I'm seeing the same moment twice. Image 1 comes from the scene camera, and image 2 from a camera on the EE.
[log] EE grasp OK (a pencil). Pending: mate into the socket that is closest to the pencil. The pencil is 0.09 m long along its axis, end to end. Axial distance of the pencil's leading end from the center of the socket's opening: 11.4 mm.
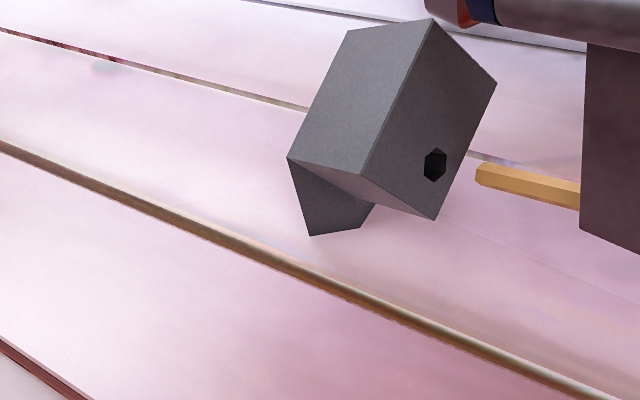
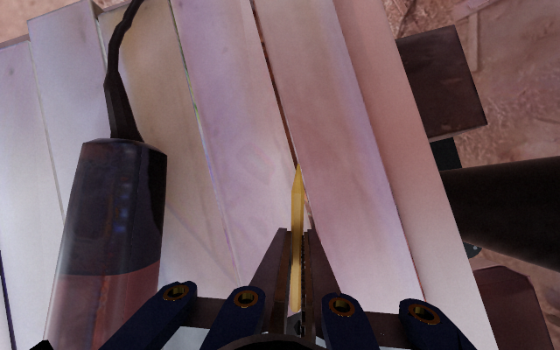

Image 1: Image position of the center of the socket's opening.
[435, 165]

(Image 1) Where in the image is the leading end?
[482, 173]

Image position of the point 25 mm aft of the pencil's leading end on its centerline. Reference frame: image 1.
[573, 195]

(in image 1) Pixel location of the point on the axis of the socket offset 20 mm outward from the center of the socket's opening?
[494, 175]

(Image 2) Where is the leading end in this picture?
[295, 307]

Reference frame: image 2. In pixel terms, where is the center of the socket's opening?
[301, 327]

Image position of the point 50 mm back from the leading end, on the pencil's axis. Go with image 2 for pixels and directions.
[296, 236]

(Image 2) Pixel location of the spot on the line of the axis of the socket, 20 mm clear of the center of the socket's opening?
[302, 305]

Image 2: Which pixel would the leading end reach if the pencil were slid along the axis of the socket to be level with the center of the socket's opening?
[294, 320]

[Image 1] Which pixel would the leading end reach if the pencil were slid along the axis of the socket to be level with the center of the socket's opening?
[449, 167]

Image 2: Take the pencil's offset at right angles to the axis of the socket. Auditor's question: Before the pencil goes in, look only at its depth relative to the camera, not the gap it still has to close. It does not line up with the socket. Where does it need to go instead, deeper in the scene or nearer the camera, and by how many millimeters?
Nearer the camera, 4 mm

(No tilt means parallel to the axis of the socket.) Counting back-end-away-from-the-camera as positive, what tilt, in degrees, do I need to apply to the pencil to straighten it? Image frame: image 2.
-4 degrees

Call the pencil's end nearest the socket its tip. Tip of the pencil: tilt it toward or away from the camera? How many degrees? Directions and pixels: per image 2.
Away, 4°
